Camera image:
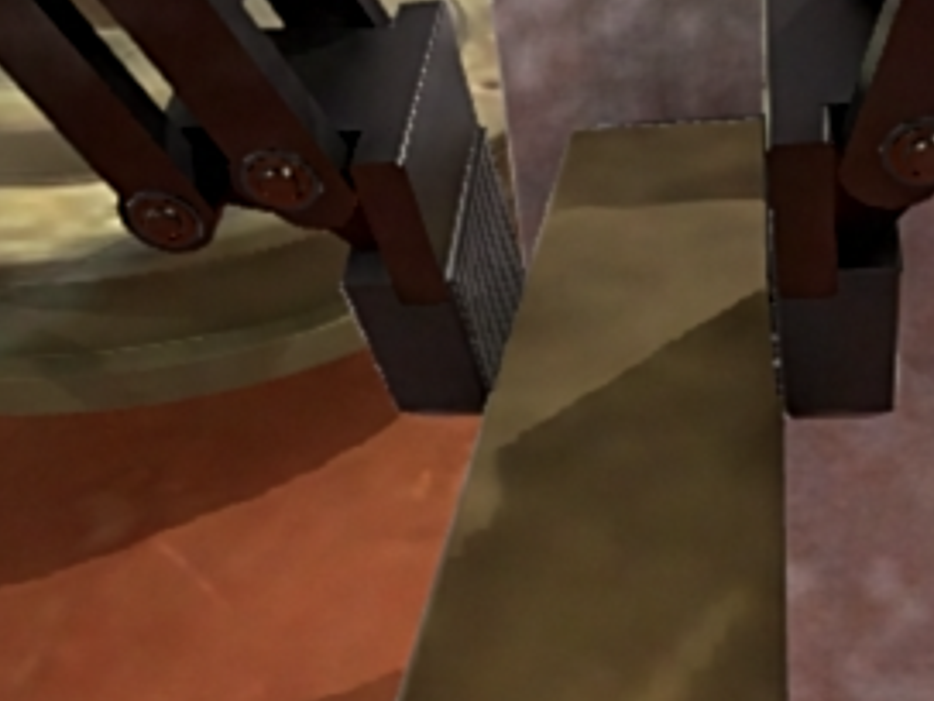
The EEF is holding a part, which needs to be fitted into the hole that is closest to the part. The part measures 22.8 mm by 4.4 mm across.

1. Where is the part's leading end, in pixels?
[673, 139]
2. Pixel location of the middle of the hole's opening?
[702, 140]
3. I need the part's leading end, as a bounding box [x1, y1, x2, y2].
[571, 115, 779, 161]
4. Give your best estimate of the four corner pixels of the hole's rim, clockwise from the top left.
[593, 124], [811, 110], [812, 156], [597, 169]
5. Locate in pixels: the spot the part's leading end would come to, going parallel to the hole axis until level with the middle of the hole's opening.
[673, 128]
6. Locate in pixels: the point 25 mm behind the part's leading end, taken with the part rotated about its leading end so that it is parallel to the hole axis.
[672, 243]
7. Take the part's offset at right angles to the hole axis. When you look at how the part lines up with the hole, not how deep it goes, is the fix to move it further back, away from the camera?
Yes
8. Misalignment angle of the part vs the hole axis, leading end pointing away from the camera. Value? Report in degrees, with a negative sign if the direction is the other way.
-2
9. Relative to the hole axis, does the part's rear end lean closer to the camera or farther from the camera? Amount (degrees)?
2° farther
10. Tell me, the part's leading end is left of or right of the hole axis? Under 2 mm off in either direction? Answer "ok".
Left
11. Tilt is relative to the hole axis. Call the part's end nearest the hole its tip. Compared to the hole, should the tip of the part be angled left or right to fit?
Left.
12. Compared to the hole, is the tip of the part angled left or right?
Right.
